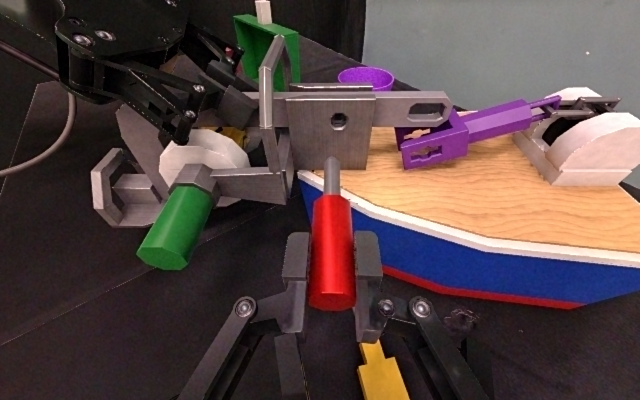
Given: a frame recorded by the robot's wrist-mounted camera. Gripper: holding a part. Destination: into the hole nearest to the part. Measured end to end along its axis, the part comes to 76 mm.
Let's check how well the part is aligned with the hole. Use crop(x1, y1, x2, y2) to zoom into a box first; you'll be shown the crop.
crop(280, 90, 390, 200)
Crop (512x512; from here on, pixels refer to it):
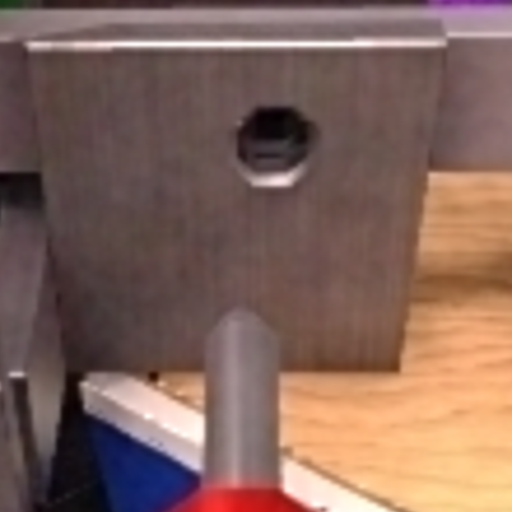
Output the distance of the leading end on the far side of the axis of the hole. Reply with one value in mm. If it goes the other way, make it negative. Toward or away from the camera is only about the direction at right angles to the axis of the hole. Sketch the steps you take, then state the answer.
Leading end at [241, 322], hole at [274, 146]
Gap along the axis ≈ 26.1 mm
Pushed straight in, it lands at [240, 197]
Its miss has a component of 49.8 px away from the camera
Scale that way ≈ 6.93 px/mm
Offset = 49.8 / 6.93 = 7.2 mm
Answer: 7.2
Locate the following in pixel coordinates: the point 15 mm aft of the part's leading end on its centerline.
[241, 411]
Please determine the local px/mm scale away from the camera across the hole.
7.2
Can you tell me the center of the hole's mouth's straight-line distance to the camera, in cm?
15.5 cm
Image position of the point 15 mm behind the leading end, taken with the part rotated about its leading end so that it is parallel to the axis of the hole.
[241, 410]
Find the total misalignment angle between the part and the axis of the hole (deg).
1
